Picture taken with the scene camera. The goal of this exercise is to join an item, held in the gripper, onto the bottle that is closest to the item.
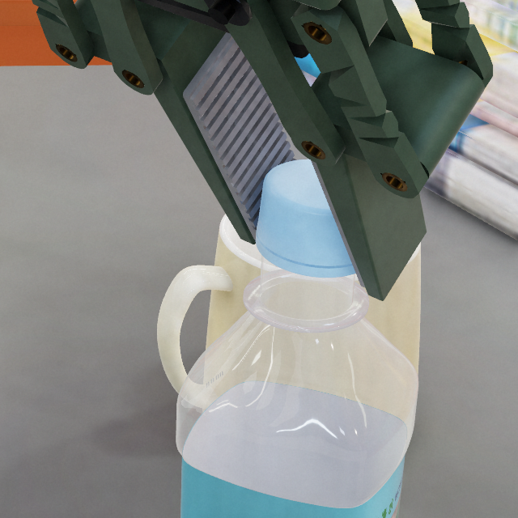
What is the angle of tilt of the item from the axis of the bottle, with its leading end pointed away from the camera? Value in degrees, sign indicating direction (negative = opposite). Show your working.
If it were straight, the item would be seen about 63° from end-on
It's seen about 61° from end-on
Its tail end leans 63 - 61 = 2° closer to the camera, so its leading end points farther from the camera
Answer: +2

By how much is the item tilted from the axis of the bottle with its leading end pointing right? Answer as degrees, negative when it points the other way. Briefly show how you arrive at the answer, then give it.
Leading end at (314, 247)
10 mm back along its center line: (319, 214)
If it were straight, that would be at (317, 213)
The difference has a component of 2.4 px right
At about 3.86 px/mm, that's 2.4 / 3.86 = 0.6 mm
Its tail end leans asin(0.6 / 10) = 3° that way, so its leading end points left
Answer: -3

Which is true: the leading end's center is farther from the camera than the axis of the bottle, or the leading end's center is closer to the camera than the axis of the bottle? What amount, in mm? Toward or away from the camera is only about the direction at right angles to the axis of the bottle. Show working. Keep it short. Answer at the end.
Leading end at (314, 247), bottle at (306, 296)
Gap along the axis ≈ 13.9 mm
Pushed straight on, it lands at (311, 294)
Its miss has a component of 2.4 px farther from the camera
Scale that way ≈ 1.81 px/mm
Offset = 2.4 / 1.81 = 1.3 mm
Answer: 1.3 mm farther

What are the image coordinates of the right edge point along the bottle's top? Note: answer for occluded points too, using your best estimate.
(369, 300)

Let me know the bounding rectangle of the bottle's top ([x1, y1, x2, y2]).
[243, 266, 368, 328]

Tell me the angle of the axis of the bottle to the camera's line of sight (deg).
61

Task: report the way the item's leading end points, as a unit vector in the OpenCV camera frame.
[-0.10, 0.86, 0.49]

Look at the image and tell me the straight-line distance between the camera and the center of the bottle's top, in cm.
38.4 cm

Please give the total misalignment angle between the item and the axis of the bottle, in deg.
4
